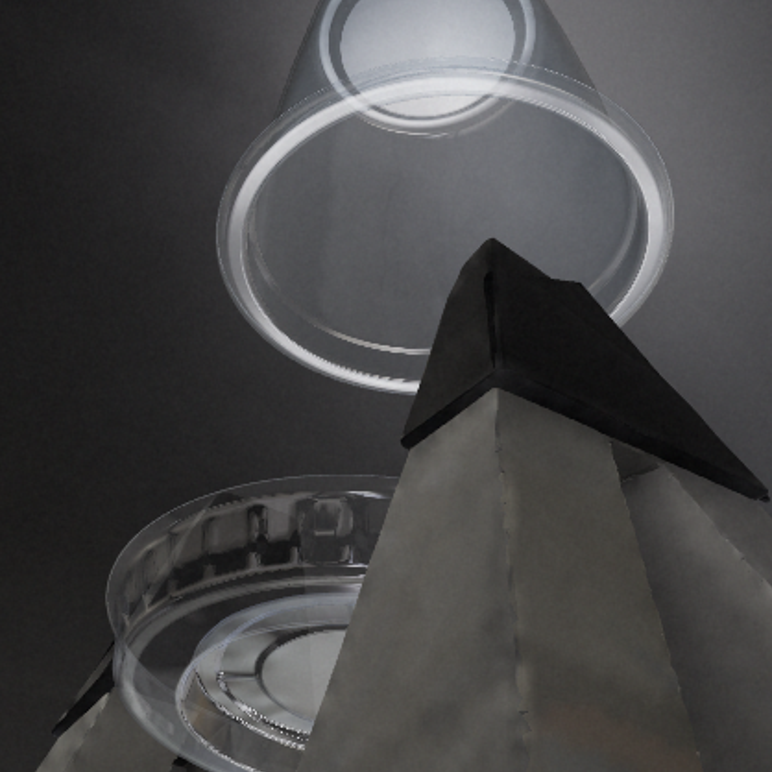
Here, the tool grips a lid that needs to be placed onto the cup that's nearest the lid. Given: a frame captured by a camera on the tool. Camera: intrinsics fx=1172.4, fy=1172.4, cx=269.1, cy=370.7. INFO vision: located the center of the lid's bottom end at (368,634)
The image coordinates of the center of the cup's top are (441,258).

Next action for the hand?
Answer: Swing the lid's tail end 3° right and 2° away from the camera, pivoting on its leading end. Shift the lid 7.9 mm right and 14.9 mm toward the camera. Then slide it straight on.
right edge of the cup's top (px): (677,247)
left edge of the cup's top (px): (214,268)
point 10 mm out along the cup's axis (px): (446,336)
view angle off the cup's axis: 45°
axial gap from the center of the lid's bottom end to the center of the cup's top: 31.9 mm
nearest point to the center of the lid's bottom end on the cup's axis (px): (460,544)
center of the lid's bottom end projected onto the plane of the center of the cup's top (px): (365,361)
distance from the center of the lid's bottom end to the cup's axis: 16.8 mm
